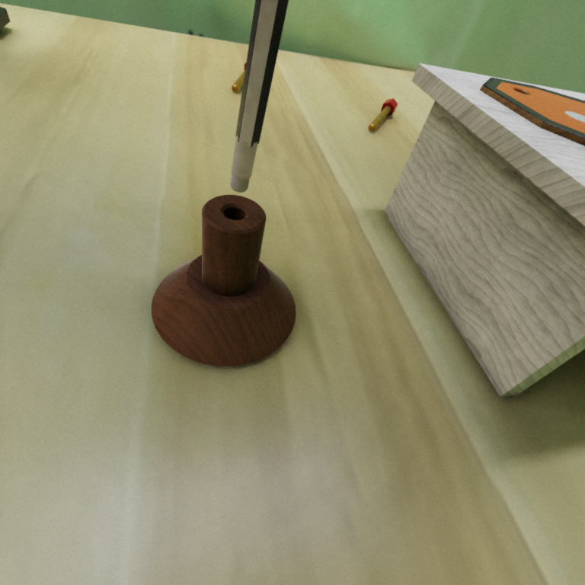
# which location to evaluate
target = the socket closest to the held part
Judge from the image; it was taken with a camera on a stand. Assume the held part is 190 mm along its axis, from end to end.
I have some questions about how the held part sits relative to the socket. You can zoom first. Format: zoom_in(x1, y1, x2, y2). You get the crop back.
zoom_in(170, 90, 330, 250)
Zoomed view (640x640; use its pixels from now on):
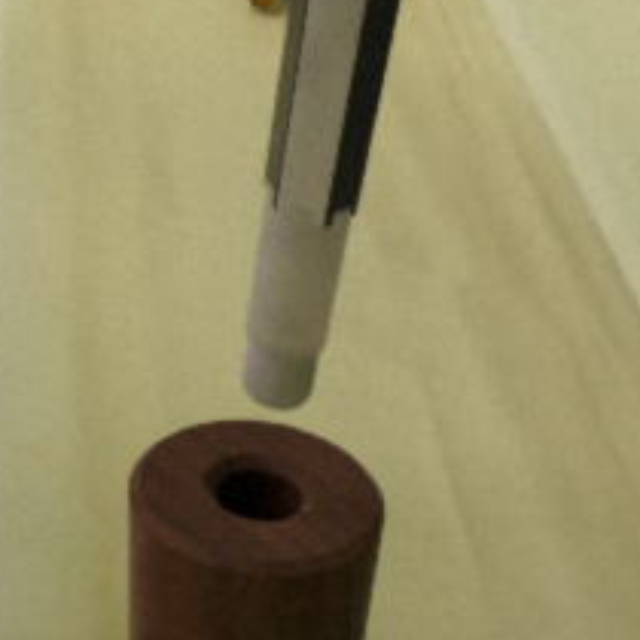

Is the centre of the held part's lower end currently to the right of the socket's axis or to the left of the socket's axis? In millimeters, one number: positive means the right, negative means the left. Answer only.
0.7

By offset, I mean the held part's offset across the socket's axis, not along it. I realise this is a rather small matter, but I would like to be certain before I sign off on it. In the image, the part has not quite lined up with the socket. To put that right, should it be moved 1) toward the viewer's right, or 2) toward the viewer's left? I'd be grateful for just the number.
2

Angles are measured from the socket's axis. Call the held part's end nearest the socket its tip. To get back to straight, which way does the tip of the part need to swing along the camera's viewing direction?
Toward the camera

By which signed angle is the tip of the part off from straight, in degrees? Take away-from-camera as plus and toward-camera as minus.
+7°

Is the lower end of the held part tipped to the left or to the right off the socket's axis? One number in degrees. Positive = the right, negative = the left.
-4

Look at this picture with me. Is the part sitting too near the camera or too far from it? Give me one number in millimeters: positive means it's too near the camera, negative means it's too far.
+2.7 mm

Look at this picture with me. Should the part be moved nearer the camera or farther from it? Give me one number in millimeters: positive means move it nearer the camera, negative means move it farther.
-2.7 mm
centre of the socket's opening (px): [259, 486]
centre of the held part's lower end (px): [275, 391]
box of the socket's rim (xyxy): [209, 457, 310, 517]
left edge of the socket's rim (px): [208, 480]
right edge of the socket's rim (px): [310, 493]
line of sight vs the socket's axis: 55°
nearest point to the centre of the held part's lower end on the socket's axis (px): [269, 375]
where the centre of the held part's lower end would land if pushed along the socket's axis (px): [265, 503]
